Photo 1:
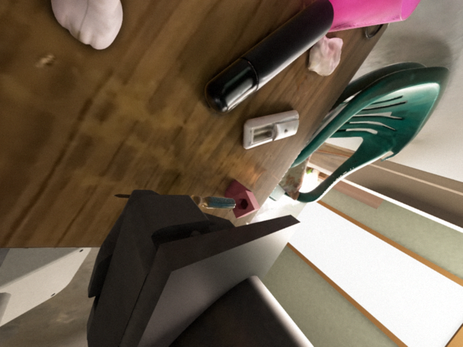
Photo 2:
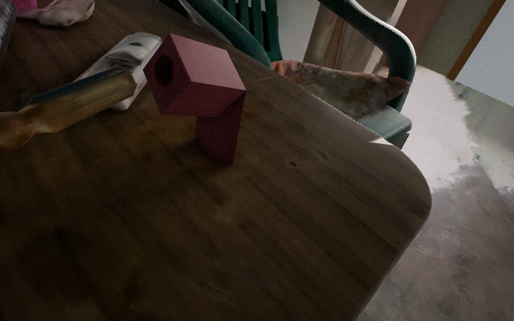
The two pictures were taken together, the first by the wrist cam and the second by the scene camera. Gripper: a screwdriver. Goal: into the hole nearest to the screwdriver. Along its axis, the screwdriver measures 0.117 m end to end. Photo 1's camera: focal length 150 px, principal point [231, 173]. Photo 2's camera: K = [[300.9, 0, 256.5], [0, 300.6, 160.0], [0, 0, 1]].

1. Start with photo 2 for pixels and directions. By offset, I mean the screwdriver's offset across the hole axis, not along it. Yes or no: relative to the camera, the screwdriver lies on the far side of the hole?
No
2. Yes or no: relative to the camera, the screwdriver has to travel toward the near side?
No
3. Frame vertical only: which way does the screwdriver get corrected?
Toward the top
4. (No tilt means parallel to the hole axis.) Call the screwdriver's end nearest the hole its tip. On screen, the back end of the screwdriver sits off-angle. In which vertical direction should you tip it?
Up
